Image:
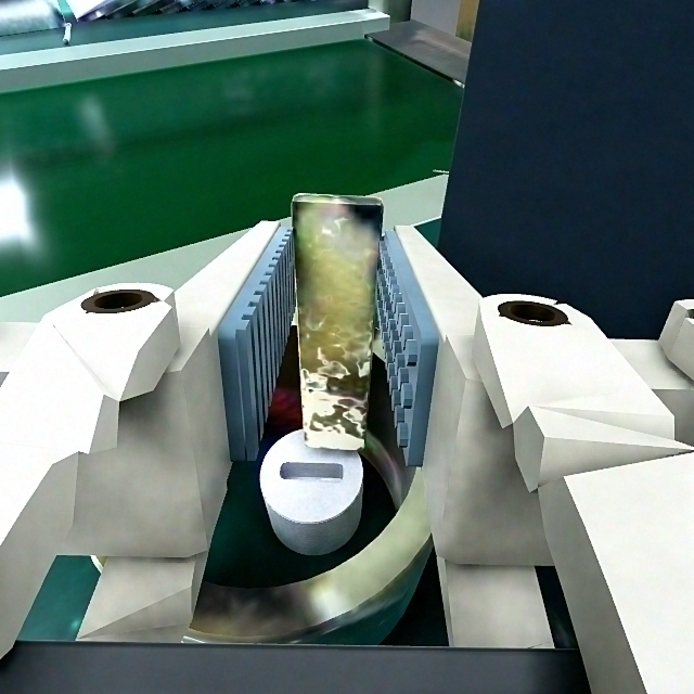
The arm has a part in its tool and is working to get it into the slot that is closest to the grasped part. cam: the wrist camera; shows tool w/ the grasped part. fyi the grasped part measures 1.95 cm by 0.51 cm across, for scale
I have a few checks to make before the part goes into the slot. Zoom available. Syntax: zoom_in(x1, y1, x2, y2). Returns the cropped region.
zoom_in(170, 270, 440, 540)
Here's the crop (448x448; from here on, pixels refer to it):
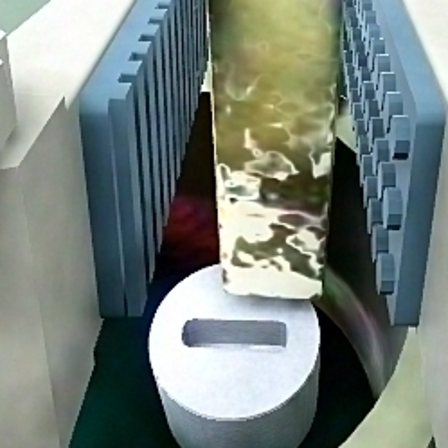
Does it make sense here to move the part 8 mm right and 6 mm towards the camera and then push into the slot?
Not yet. That move goes the wrong way. Tilt the part's upper end 7.9 degrees towards the camera, pivoting on its bottom. Move the part 8 mm left and 6 mm towards the camera. Then push it straight in.
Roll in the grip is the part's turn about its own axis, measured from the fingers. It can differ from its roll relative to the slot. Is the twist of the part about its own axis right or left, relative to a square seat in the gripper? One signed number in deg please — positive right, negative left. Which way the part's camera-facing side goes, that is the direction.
-3.3
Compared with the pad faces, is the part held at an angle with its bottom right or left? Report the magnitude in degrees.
right, 0.4 degrees
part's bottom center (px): (273, 290)
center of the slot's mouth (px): (235, 334)
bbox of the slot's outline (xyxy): [181, 318, 288, 350]
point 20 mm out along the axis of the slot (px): (229, 278)
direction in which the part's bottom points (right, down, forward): [-0.02, 0.77, 0.64]
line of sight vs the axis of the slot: 27.6 degrees
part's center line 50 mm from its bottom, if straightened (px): (268, 111)
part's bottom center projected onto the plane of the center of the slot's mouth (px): (273, 300)
